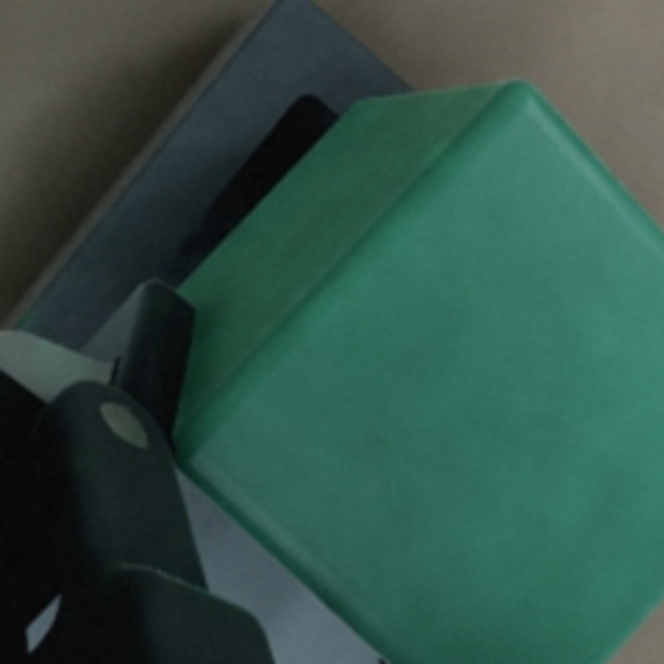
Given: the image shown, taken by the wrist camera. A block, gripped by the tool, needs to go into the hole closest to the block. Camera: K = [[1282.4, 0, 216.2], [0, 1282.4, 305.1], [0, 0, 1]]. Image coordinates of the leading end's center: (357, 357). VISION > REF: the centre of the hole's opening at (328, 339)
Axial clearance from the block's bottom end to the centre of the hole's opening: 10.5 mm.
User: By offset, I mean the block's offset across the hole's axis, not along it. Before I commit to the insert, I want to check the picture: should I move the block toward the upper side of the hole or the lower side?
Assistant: Move it toward the upper side in the picture.
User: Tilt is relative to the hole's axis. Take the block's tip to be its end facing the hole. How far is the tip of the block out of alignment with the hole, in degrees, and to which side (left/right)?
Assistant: 5 degrees, left
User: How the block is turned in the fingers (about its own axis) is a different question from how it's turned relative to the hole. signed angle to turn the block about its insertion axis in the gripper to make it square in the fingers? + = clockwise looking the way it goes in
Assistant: -6°
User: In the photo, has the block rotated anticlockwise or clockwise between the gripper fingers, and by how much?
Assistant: It has rotated 6° clockwise between the fingers.
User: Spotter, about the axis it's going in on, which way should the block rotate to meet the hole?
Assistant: Counterclockwise
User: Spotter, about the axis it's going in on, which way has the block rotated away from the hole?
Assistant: Clockwise
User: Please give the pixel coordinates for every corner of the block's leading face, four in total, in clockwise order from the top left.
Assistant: (359, 94), (596, 347), (356, 608), (98, 368)
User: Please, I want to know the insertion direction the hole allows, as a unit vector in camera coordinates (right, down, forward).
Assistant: [-0.12, -0.12, 0.99]
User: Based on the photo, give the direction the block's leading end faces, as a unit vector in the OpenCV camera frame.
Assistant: [-0.21, -0.11, 0.97]
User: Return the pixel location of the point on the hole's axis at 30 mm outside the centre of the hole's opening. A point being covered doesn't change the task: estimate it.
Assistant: (379, 375)
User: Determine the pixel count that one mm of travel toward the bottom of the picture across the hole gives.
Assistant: 6.9
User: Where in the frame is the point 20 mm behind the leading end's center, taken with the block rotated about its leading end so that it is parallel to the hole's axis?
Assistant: (395, 383)
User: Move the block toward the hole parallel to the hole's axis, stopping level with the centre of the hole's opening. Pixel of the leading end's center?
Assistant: (341, 346)
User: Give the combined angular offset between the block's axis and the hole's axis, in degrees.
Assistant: 5
